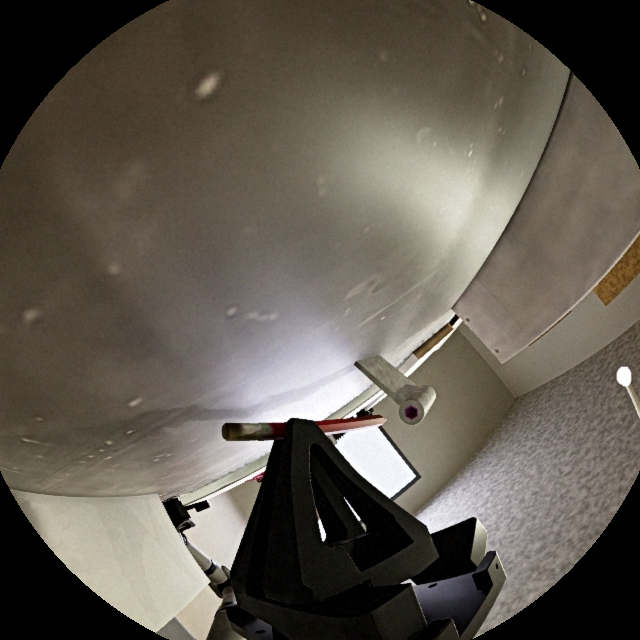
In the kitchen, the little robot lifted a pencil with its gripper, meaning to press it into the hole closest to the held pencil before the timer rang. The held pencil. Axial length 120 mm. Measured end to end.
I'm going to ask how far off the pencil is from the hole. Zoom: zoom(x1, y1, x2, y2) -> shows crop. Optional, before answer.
zoom(330, 360, 430, 460)
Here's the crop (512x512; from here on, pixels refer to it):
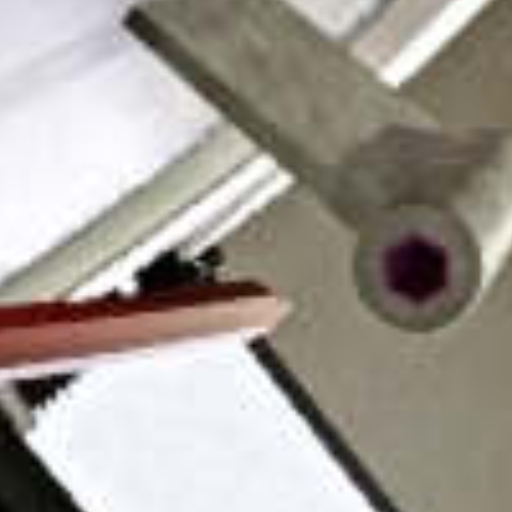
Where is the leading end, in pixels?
(290, 302)
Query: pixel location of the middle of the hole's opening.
(416, 269)
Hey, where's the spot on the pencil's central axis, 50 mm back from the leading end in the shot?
(60, 336)
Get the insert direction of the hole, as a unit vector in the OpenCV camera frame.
[0.59, 0.02, 0.81]
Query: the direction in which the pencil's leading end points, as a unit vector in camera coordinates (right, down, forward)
[0.72, 0.23, 0.65]
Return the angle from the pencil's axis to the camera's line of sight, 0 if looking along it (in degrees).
31°
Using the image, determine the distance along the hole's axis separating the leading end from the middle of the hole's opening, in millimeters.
19.8 mm
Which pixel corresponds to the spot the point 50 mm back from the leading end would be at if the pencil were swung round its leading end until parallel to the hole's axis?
(123, 447)
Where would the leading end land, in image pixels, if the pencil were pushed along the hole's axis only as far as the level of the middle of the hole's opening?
(335, 260)
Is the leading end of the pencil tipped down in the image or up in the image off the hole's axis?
Down
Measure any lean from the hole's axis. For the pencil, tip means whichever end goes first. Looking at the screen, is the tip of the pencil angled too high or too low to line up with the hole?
Too low
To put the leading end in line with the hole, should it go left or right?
Right
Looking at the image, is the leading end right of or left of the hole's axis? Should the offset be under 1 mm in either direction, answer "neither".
Left
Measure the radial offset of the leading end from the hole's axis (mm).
13.3 mm
